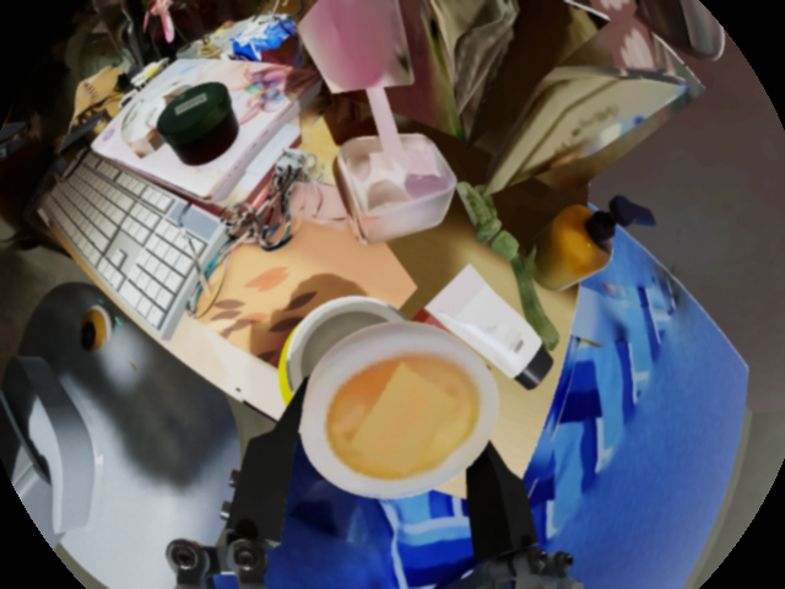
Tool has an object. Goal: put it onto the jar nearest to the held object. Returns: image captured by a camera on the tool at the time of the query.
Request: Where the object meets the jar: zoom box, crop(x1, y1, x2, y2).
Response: crop(240, 190, 550, 500)
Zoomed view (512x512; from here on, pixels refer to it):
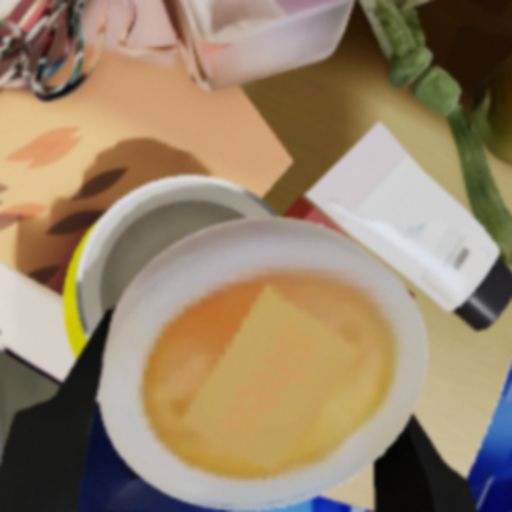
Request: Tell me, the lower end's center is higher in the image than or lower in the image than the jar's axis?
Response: lower
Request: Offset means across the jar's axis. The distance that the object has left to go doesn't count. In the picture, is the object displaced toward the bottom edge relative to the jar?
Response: Yes
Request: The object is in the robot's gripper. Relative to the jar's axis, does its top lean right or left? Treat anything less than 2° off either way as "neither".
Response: right
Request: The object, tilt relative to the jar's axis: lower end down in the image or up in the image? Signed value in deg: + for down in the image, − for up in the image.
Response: -25.5
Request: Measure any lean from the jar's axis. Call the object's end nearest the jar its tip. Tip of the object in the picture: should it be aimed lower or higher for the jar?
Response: lower
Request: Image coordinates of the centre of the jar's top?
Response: [191, 290]
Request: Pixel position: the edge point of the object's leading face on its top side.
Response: [275, 216]
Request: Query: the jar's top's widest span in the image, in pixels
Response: 235
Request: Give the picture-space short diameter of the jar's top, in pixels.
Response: 228
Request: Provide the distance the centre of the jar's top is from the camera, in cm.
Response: 12.7 cm
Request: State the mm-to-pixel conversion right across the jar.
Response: 3.9
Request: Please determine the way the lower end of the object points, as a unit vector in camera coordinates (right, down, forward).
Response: [-0.18, -0.17, 0.97]
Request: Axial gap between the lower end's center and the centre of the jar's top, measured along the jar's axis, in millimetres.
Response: Can't tell exactly when looking along the axis: roughly 9 to 23 mm. A look from the side would settle it.
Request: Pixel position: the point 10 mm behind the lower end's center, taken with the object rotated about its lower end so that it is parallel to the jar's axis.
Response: [264, 367]
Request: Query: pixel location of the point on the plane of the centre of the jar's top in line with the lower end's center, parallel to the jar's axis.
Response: [252, 355]
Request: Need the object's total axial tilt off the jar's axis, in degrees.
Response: 26.2
